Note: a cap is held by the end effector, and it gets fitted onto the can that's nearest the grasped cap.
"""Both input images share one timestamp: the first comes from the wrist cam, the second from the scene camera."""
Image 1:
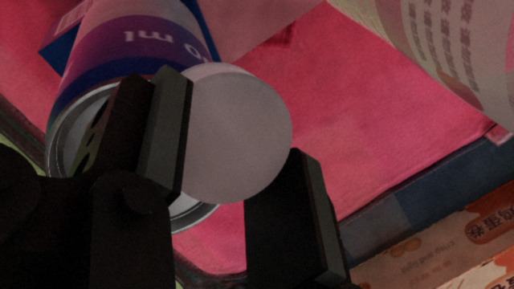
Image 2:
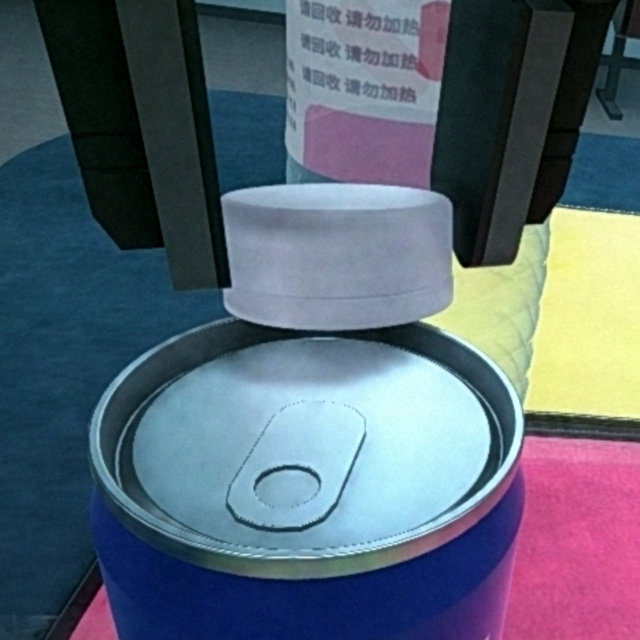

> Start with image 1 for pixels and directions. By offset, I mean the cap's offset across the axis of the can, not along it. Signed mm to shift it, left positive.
19.0 mm
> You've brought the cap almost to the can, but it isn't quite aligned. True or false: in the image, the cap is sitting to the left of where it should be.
False
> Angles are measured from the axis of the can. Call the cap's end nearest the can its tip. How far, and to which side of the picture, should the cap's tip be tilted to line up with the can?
9° to the right
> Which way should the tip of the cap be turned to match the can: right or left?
Right
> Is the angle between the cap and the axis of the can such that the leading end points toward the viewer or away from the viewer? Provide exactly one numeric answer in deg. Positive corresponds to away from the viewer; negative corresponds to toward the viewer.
10
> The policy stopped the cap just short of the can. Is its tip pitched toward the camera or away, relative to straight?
Its tip is pitched away from the camera.
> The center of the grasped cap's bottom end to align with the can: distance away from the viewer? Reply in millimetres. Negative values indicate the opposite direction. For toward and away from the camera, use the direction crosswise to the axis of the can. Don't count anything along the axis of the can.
11.5
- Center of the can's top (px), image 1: (146, 162)
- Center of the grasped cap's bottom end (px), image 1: (213, 125)
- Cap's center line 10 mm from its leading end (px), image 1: (224, 136)
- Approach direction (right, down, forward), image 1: [-0.21, -0.50, 0.84]
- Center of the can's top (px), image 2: (321, 419)
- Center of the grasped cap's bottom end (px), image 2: (342, 298)
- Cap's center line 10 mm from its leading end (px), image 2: (339, 230)
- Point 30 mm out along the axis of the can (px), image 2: (317, 189)
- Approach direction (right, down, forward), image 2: [-0.12, 0.85, 0.52]
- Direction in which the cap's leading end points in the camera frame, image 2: [-0.03, 0.94, 0.33]
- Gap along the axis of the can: 5.7 mm
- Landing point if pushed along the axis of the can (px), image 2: (342, 331)
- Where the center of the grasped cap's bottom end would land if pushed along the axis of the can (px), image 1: (210, 115)
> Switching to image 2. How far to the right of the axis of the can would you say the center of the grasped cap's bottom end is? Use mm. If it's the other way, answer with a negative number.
2.9
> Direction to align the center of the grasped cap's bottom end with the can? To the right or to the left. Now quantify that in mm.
Left, 2.9 mm
